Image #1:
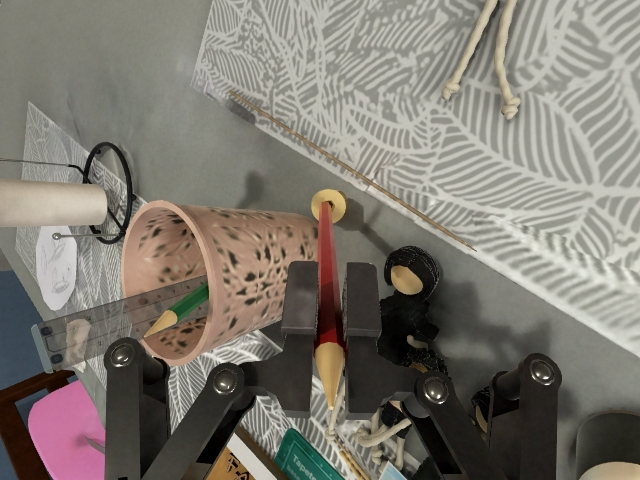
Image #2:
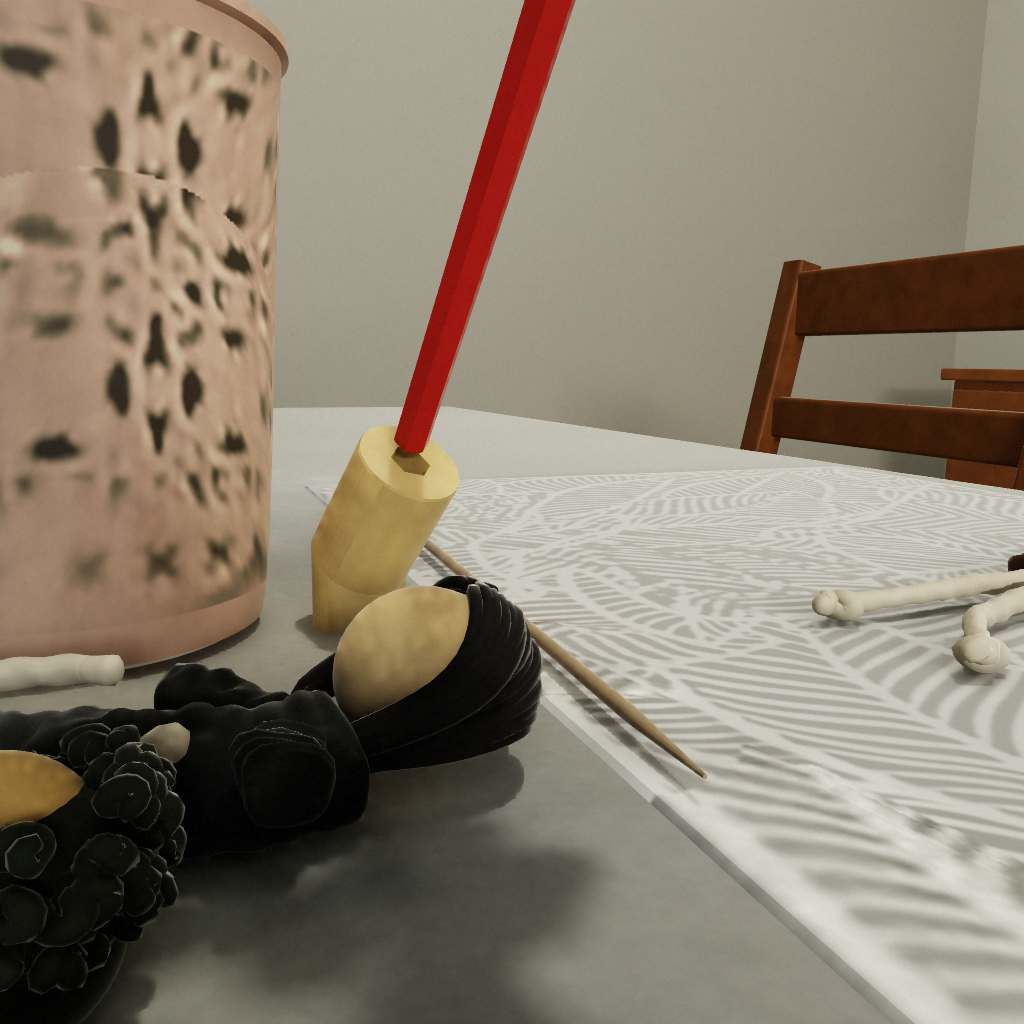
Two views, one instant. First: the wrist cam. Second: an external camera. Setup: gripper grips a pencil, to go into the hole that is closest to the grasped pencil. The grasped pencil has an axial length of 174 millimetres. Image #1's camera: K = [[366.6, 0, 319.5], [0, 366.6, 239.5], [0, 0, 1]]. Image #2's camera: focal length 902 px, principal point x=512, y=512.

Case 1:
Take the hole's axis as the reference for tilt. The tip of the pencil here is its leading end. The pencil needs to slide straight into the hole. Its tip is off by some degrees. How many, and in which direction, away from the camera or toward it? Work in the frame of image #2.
6.9 degrees, away from the camera.
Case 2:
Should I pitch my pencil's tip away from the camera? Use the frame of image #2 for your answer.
No.
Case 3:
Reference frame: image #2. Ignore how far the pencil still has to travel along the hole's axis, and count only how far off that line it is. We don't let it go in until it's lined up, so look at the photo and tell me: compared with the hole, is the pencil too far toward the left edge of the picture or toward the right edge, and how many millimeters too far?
Toward the left edge, 2 mm
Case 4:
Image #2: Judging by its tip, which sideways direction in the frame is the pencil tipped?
Right
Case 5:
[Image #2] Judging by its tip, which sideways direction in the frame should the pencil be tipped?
Left
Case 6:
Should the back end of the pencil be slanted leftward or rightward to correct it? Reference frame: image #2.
It should be slanted rightward.
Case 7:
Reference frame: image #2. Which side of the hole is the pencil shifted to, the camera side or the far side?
The far side, 2 mm.
